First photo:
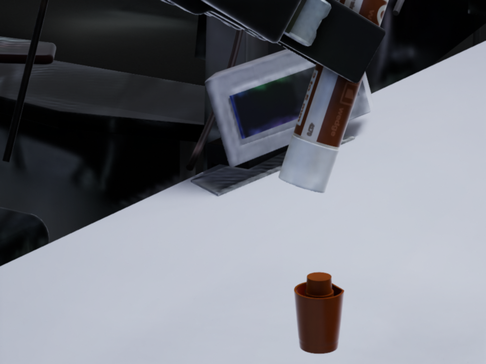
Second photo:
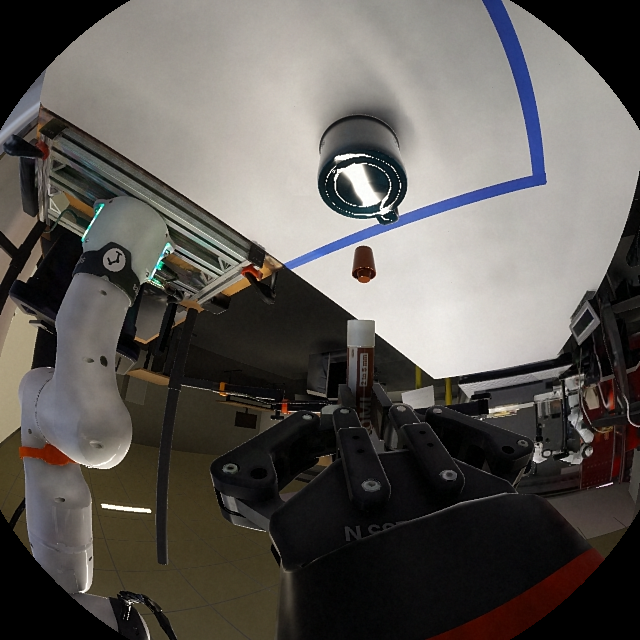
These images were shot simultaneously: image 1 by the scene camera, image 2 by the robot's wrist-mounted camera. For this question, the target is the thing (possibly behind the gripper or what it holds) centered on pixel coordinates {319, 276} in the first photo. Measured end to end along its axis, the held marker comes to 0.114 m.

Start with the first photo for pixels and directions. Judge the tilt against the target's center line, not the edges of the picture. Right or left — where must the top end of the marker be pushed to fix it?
It must be pushed to the left.
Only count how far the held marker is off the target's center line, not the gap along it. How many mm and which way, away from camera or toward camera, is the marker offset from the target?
6.3 mm toward the camera.
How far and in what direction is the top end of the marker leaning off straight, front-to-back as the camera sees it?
11° away from the camera
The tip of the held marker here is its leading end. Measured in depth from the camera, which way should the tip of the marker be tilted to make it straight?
Away from the camera
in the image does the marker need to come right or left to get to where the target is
right
